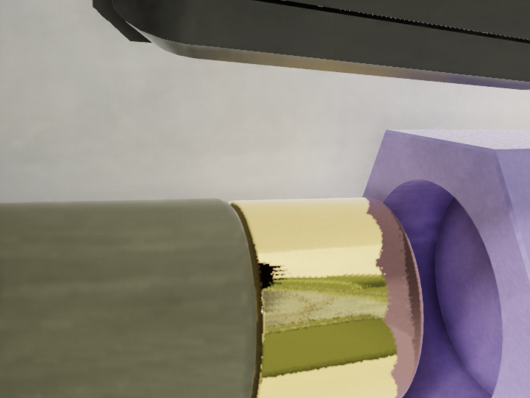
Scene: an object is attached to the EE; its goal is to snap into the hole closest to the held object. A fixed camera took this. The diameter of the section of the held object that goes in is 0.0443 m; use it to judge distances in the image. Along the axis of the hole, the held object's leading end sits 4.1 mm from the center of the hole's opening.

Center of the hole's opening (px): x=423, y=299
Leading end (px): x=374, y=297
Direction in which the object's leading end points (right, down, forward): [0.89, 0.04, 0.46]
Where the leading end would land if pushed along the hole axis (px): x=389, y=295

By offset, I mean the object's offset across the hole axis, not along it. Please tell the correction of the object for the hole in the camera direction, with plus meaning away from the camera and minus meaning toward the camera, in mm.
-13.8 mm

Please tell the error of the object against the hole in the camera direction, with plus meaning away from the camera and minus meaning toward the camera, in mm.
+13.8 mm

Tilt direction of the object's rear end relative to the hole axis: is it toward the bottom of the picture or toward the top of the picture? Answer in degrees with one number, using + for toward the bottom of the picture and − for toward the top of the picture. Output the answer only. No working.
-2

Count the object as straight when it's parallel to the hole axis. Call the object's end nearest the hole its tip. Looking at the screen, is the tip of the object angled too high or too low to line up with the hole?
Too low

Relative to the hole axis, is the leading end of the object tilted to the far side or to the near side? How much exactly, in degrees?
Near side, 1°
